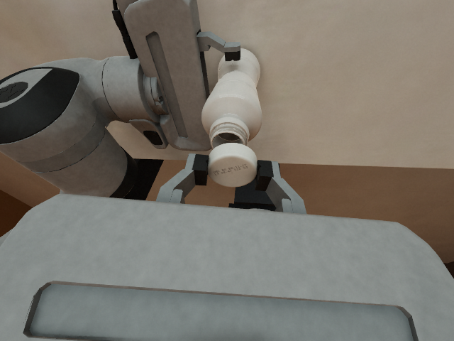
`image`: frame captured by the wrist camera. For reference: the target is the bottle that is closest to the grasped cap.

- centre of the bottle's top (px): (227, 145)
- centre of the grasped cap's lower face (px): (232, 161)
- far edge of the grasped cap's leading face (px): (230, 176)
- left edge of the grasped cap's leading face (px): (208, 158)
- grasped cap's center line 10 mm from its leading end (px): (232, 170)
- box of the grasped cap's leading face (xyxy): [208, 142, 256, 176]
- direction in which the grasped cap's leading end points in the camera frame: [0.05, -0.75, 0.66]
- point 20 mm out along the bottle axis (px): (225, 160)
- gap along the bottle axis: 29.8 mm
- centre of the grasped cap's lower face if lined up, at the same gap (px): (224, 169)
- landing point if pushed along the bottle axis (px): (235, 137)
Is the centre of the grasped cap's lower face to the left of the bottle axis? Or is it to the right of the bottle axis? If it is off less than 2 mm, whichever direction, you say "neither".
right
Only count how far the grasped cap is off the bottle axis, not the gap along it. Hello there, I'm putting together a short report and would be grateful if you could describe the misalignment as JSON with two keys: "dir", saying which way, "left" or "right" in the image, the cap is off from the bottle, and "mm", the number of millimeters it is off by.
{"dir": "right", "mm": 6.0}
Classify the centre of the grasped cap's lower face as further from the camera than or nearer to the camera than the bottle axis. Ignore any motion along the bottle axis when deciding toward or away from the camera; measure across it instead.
nearer
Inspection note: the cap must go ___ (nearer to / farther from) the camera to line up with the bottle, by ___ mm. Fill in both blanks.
Farther from, 11.3 mm
